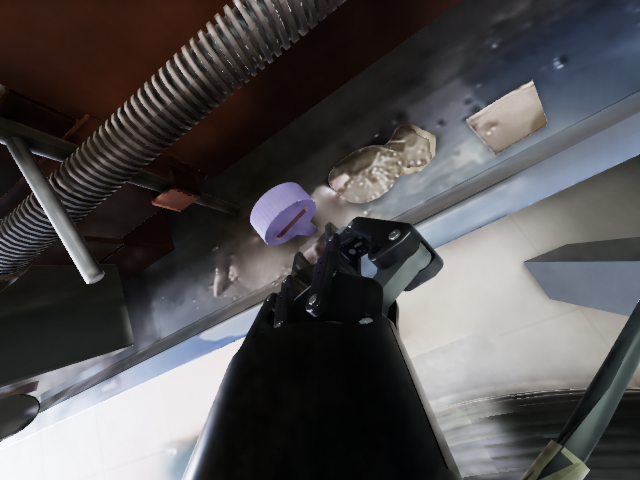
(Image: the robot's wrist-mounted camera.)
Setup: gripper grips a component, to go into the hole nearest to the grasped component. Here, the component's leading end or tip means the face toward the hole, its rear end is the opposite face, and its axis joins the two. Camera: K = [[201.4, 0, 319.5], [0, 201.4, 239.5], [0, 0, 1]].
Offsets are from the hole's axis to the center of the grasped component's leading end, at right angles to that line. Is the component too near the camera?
No
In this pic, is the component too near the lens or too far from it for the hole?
Too far
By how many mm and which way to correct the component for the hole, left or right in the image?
6.4 mm left
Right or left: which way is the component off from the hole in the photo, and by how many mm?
Right, 6.4 mm
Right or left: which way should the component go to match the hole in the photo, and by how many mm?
Left, 6.4 mm
